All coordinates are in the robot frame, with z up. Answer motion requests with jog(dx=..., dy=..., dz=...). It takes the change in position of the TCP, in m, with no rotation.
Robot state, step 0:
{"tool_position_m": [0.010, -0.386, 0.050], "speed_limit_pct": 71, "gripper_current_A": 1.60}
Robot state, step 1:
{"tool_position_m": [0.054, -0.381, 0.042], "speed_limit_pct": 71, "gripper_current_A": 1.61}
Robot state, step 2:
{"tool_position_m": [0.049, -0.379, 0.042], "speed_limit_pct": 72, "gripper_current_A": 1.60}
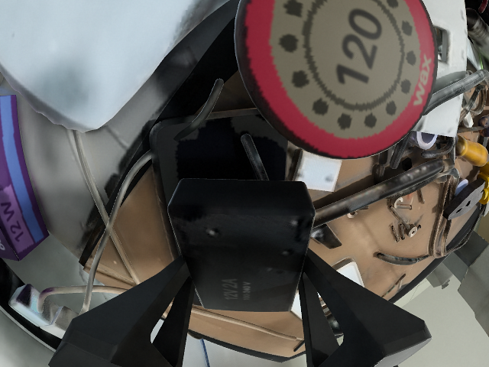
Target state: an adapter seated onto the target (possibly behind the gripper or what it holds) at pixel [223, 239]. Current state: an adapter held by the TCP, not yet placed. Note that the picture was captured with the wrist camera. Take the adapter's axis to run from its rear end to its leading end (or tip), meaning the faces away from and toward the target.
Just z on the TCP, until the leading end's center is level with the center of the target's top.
jog(dx=0.000, dy=0.000, dz=-0.023)
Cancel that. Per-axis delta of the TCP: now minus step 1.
[-0.005, 0.002, 0.000]
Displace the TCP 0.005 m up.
jog(dx=0.000, dy=0.000, dz=0.005)
